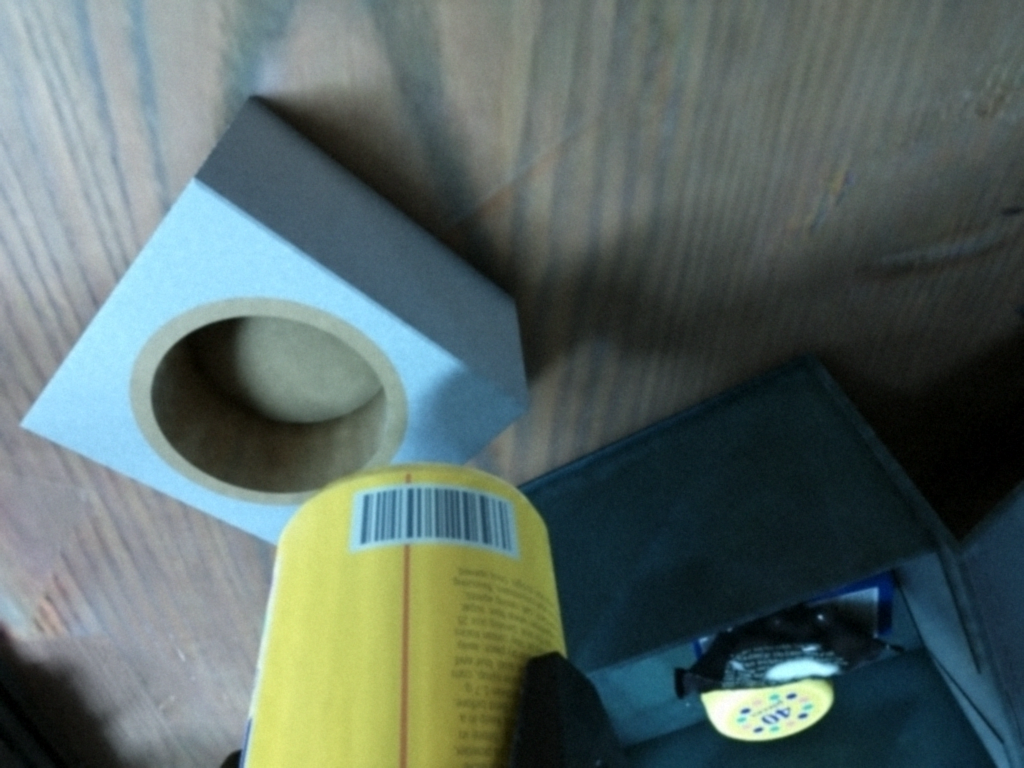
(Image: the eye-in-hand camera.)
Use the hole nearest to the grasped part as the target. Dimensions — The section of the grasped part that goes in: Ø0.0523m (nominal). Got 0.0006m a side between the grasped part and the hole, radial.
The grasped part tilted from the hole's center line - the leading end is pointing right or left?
Left
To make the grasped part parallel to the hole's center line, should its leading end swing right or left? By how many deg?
3° right
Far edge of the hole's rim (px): [265, 493]
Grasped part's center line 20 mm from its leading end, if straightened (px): [411, 619]
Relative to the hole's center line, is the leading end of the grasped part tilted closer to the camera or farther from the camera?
Closer
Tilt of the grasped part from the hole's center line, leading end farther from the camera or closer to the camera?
Closer
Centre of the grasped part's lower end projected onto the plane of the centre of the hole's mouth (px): [420, 414]
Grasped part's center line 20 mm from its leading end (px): [415, 627]
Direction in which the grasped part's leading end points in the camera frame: [-0.08, -0.72, 0.69]
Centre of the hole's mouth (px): [272, 413]
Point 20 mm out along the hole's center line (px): [254, 475]
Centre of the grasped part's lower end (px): [415, 531]
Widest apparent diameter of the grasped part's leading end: 244 px
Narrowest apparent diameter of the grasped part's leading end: 135 px
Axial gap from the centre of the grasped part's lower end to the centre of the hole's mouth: 3.53 cm
